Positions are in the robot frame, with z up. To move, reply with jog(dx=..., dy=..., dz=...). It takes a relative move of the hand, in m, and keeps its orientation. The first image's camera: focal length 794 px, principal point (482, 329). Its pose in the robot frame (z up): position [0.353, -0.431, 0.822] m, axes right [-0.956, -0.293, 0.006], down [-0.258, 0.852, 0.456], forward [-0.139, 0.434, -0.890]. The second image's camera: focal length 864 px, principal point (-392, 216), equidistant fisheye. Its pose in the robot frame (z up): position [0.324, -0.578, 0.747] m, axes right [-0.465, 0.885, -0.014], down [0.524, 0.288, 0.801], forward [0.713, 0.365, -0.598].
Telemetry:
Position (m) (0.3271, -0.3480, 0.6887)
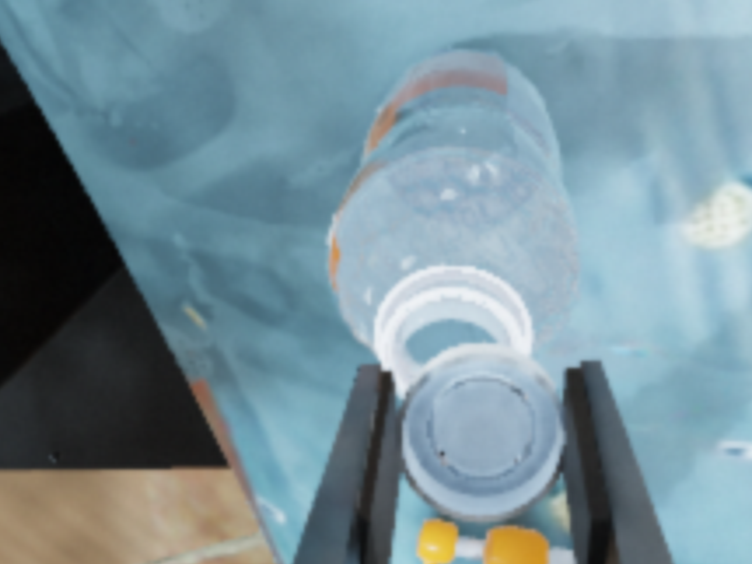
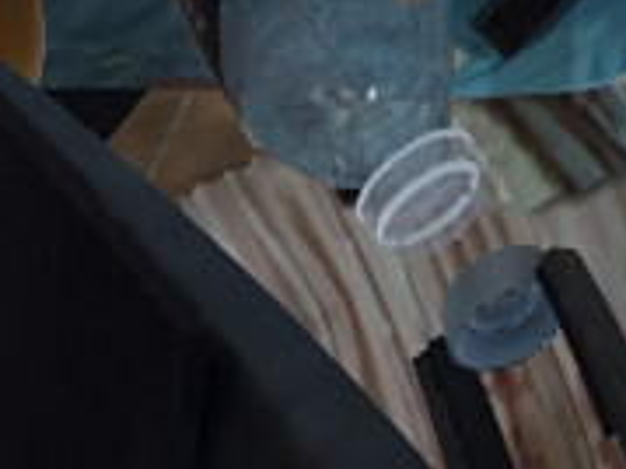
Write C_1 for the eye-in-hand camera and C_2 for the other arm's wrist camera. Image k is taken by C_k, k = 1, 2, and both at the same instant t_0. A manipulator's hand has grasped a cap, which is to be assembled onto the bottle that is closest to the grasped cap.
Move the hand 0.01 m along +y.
jog(dx=0.0000, dy=0.0100, dz=0.0000)
